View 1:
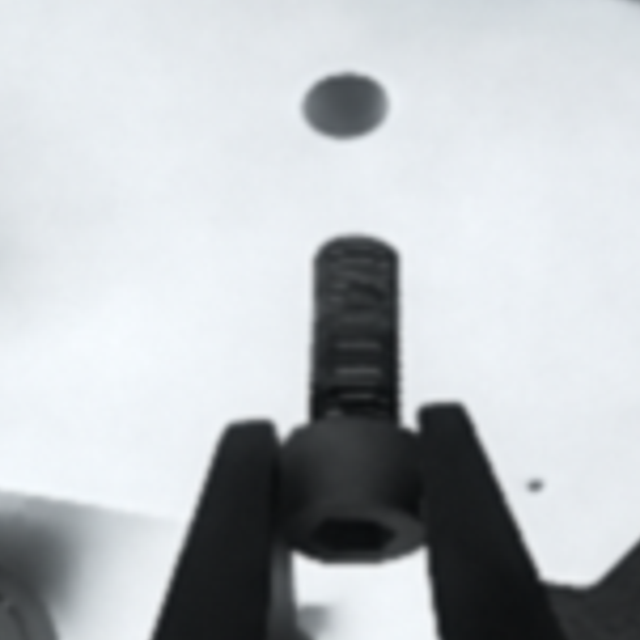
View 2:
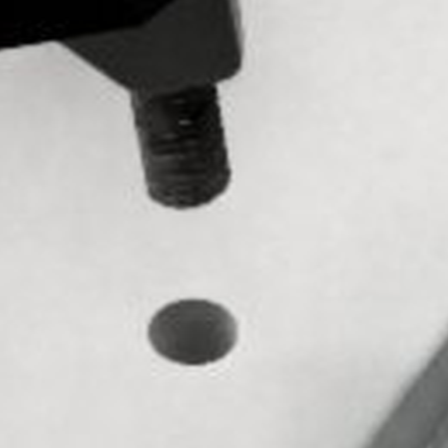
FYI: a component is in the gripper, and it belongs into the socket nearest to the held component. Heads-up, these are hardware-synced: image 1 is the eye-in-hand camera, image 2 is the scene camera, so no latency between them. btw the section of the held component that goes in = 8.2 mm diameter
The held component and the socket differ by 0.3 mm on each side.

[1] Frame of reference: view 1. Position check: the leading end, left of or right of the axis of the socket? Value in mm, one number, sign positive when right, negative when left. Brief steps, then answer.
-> Leading end at (357, 256), socket at (346, 107)
Gap along the axis ≈ 21.0 mm
Pushed straight in, it lands at (347, 107)
Its miss has a component of 1.0 px right
Scale that way ≈ 9.57 px/mm
Offset = 1.0 / 9.57 = 0.1 mm
=> 0.1

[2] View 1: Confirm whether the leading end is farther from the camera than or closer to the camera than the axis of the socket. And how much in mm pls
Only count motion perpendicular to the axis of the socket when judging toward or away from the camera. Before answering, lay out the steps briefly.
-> View 1: leading end at (357, 256), socket at (346, 107)
View 2: leading end at (189, 183), socket at (193, 331)
Let g be the gap along the axis, d the offset away from view 1's camera, and s the offset to the right in view 1
s ≈ 0.1 mm
In view 1 it looks 14.1 mm out along the axis: 0.67 g + 0.74 d = 14.1
In view 2 it looks 0.0 mm across the axis (right is positive): -0.99 d - 0.13 s = 0.0
Solving: g = 21.1 mm, d = 0.0 mm
=> 0.0 mm

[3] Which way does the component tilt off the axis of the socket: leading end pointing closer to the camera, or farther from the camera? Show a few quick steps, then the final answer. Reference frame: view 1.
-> If it were straight, the component would be seen about 48° from end-on
It's seen about 55° from end-on
Its back end leans 55 - 48 = 7° farther from the camera, so its leading end points closer to the camera
=> Closer
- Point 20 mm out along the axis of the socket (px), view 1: (355, 249)
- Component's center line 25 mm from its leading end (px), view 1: (353, 500)
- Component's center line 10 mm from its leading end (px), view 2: (175, 102)
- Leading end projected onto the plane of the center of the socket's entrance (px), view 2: (194, 332)

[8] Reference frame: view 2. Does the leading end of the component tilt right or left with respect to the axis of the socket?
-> Right
